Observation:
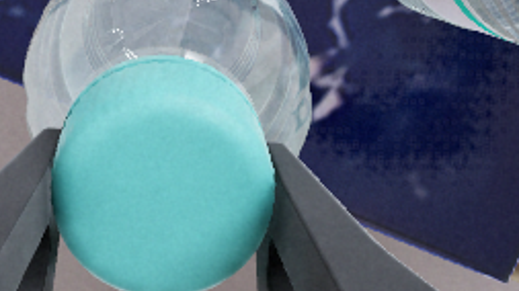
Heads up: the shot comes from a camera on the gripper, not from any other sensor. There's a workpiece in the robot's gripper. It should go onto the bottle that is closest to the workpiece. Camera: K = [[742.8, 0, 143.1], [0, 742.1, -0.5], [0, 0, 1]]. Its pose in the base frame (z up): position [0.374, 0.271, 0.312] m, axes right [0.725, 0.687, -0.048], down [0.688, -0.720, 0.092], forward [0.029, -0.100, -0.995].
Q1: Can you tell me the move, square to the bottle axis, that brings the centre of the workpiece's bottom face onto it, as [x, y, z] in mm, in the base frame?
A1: [0.0, 0.0, 0.0]
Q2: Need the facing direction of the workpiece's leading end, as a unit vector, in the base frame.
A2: [-0.10, 0.06, -0.99]
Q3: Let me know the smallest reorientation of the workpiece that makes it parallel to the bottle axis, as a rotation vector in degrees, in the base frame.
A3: [-3, -6, 0]
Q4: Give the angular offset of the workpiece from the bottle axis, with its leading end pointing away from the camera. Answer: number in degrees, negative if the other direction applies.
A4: -6
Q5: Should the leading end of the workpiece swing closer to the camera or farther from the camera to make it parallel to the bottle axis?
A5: Farther
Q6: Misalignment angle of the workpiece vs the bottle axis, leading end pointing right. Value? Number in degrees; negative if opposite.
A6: -2
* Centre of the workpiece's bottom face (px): (161, 152)
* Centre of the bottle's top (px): (161, 148)
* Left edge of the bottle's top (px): (60, 139)
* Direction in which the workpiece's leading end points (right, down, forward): [0.02, -0.20, 0.98]
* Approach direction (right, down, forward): [0.05, -0.09, 0.99]
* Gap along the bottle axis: 1.9 mm
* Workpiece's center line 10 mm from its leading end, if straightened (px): (159, 173)
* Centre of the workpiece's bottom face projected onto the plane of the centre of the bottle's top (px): (161, 148)
